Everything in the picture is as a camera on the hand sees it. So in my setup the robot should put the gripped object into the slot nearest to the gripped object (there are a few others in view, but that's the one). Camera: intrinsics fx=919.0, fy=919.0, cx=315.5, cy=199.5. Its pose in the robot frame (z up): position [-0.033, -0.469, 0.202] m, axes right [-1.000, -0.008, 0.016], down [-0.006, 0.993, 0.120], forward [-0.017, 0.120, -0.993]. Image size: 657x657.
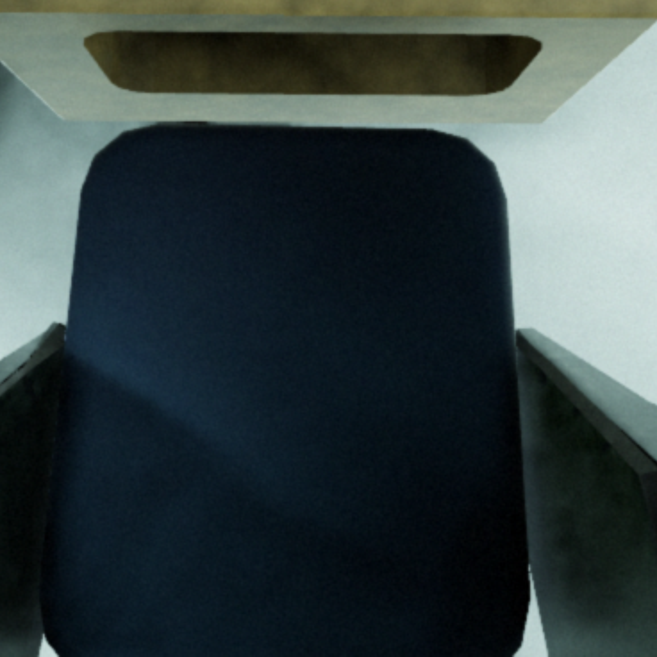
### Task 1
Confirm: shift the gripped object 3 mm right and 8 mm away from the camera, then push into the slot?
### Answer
Not yet. That move goes the wrong way. Swing the gripped object's back end 11° away from the camera, pivoting on its leading end. Move the gripped object 3 mm right and 8 mm towards the camera. Then slide it straight in.
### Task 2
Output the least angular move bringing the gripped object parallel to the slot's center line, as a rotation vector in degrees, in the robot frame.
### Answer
[-11, 0, 1]
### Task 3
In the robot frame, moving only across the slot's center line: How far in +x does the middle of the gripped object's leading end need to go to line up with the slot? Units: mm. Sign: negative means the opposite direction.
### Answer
-3
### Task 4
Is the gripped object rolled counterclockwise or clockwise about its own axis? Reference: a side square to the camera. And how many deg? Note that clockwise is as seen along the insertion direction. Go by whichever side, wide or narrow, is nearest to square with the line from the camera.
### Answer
0°
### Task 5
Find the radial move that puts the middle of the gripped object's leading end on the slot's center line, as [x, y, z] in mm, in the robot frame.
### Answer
[-2.6, -2.2, 8.0]
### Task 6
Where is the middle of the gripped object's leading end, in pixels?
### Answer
(296,151)
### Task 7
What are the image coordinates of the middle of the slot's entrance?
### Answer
(312,67)
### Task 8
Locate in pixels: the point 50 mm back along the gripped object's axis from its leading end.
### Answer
(289,459)
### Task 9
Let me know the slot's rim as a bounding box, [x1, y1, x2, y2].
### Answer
[72, 30, 553, 96]
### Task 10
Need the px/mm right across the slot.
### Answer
6.2
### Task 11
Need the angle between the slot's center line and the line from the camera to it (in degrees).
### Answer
73°
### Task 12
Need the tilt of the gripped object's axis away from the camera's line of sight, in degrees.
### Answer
68°
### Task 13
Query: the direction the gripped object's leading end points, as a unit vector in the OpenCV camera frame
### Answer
[0.01, -0.94, 0.33]
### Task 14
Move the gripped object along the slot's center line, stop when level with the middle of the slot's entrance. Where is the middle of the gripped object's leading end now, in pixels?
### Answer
(296,81)
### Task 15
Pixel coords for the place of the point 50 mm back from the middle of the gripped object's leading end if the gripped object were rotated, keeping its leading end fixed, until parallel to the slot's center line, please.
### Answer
(294,457)
